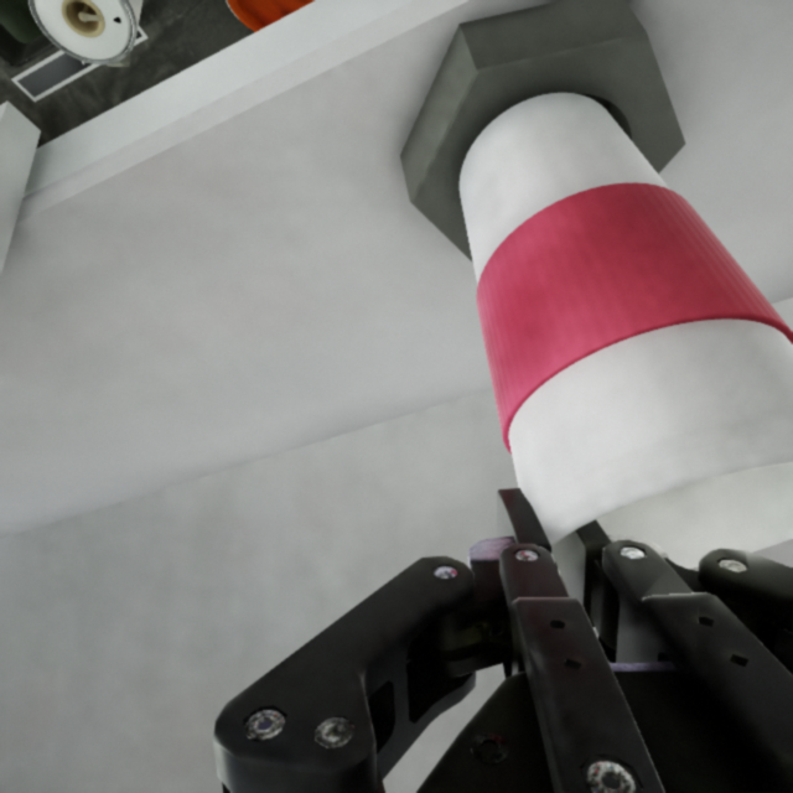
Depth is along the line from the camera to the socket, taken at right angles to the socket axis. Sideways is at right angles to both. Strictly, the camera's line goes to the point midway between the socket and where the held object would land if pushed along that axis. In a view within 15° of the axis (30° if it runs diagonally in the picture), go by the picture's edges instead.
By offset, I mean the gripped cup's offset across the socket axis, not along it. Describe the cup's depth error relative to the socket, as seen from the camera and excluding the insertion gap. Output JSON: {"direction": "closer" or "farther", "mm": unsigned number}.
{"direction": "closer", "mm": 7.3}
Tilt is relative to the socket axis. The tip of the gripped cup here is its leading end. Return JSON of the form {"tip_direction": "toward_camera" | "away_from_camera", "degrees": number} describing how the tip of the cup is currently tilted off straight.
{"tip_direction": "away_from_camera", "degrees": 3}
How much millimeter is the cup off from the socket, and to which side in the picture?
3.1 mm to the left
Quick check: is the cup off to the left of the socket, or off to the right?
It's off to the left.
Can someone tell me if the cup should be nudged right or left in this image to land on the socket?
It should be nudged right.
